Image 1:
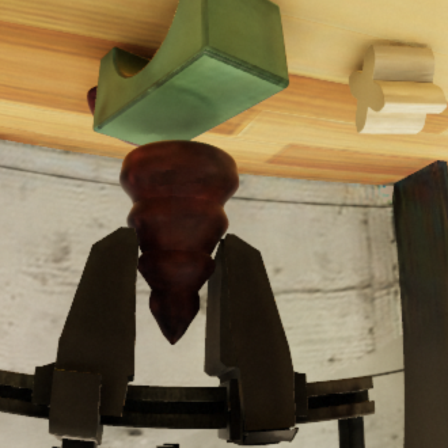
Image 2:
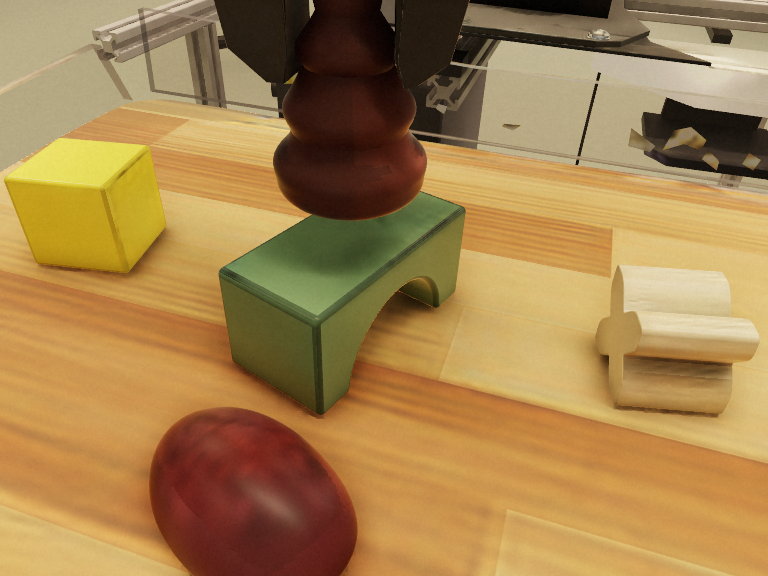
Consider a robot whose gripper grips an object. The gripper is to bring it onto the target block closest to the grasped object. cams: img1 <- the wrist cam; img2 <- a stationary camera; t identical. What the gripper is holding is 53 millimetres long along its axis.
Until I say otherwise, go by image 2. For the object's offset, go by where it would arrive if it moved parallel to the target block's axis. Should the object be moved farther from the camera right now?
Yes

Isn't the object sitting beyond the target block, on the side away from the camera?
No

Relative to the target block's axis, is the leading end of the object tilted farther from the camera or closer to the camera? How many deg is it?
0°

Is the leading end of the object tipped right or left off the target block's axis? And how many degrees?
1° right
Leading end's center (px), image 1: [180, 156]
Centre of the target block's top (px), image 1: [181, 112]
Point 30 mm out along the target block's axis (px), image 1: [179, 212]
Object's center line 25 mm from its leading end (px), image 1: [176, 242]
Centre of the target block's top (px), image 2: [353, 234]
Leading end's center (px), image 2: [351, 191]
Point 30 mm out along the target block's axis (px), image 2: [352, 114]
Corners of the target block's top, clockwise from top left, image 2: [214, 268], [378, 172], [469, 205], [316, 323]
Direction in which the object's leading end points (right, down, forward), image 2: [-0.02, 0.79, 0.61]
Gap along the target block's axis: 13 mm
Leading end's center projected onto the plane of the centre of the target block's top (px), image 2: [351, 239]
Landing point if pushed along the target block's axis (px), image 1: [181, 116]
